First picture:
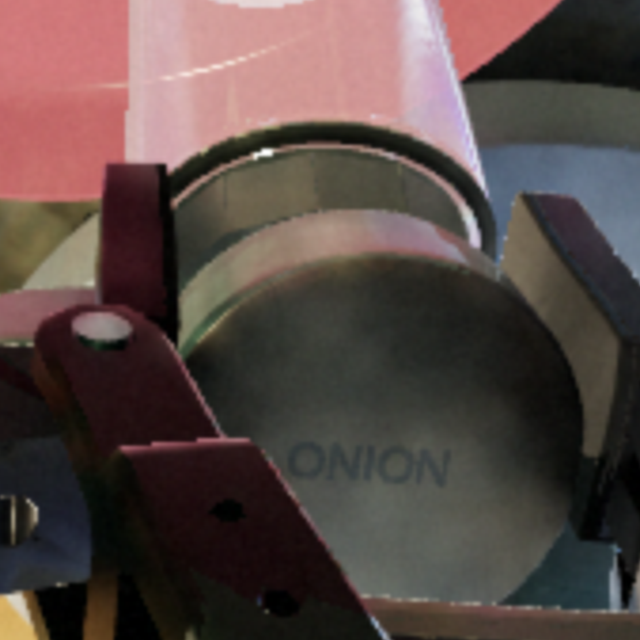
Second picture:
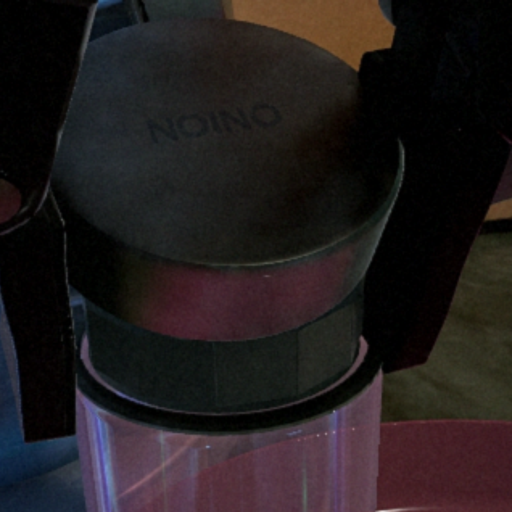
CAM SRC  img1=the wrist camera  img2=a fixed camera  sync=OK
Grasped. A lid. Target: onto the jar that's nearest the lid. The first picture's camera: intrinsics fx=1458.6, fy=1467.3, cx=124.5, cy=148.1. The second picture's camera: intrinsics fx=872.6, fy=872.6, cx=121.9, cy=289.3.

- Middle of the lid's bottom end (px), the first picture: [344, 404]
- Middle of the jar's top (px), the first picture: [317, 329]
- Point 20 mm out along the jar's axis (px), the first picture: [335, 482]
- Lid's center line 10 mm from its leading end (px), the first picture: [362, 448]
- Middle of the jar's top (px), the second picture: [219, 273]
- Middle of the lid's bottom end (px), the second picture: [204, 201]
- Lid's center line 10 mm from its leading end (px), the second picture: [213, 142]
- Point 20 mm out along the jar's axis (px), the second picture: [212, 126]
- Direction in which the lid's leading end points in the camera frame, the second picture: [-0.03, 0.62, 0.79]
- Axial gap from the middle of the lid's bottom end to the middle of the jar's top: 10.7 mm
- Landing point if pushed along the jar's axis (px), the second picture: [208, 277]
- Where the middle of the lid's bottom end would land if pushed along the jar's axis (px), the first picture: [334, 326]
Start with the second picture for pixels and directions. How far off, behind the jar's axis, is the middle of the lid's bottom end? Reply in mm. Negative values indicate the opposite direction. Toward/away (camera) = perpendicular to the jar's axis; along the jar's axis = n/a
-1.2
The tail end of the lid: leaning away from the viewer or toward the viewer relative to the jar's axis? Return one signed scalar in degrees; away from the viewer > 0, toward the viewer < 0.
-26
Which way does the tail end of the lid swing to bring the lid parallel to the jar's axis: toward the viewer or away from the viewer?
Away
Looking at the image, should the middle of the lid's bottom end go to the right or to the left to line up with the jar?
Right
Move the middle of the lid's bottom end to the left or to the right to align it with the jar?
Right
